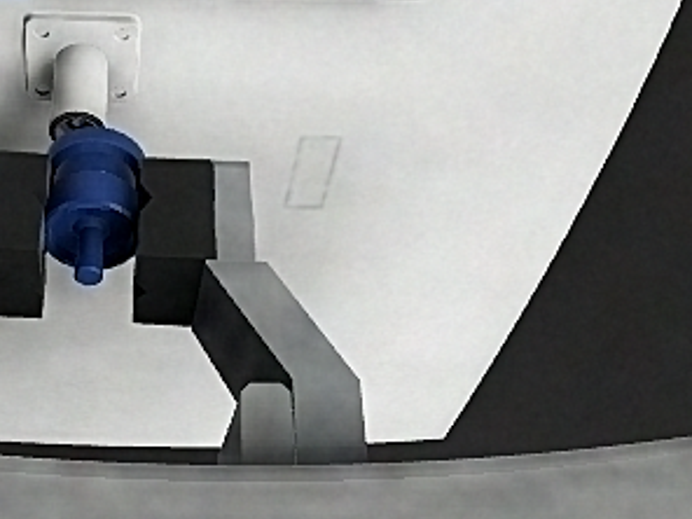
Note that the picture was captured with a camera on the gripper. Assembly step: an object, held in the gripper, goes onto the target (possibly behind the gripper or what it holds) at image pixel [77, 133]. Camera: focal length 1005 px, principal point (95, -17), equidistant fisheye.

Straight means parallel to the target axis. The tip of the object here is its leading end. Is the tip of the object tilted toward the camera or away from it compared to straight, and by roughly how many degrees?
Away from the camera, 7°
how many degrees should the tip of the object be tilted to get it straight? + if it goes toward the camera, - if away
+7°
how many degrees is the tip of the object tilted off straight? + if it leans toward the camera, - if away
-7°
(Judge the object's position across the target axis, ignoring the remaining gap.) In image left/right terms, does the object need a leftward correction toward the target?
Yes
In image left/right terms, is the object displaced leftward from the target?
No
